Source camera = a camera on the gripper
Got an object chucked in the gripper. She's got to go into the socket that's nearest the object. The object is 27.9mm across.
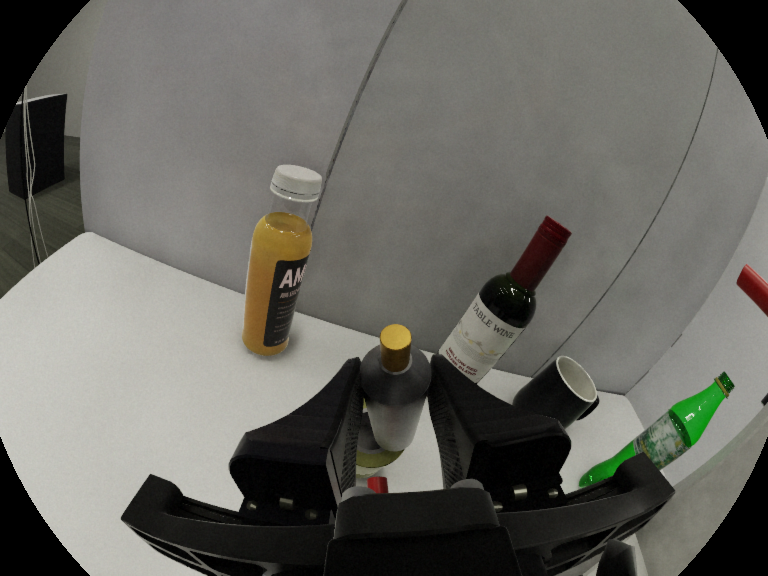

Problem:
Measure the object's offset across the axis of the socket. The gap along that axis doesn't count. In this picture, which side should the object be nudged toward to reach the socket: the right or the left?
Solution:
It should be nudged toward the left.

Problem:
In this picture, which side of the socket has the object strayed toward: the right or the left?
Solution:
It has strayed toward the right.

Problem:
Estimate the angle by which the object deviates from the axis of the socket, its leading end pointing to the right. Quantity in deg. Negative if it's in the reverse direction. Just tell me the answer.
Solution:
+12

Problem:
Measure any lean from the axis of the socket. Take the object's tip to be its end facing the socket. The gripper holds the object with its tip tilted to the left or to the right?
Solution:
The tip is tilted to the right.

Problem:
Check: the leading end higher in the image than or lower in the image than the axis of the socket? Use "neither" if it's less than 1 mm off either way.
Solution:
lower

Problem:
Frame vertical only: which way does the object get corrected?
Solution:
Toward the top
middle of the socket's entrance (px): (371, 430)
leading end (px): (394, 432)
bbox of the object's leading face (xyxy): [374, 414, 414, 451]
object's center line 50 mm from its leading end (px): (394, 411)
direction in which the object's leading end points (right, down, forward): [0.03, 0.68, 0.73]
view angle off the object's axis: 14 degrees

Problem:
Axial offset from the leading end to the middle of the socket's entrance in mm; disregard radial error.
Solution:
Hard to tell from this far: probably 1 to 23 mm. A closer look would settle it.
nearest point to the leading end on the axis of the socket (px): (372, 428)
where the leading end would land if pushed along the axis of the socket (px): (392, 434)
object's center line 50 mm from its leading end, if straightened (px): (414, 411)
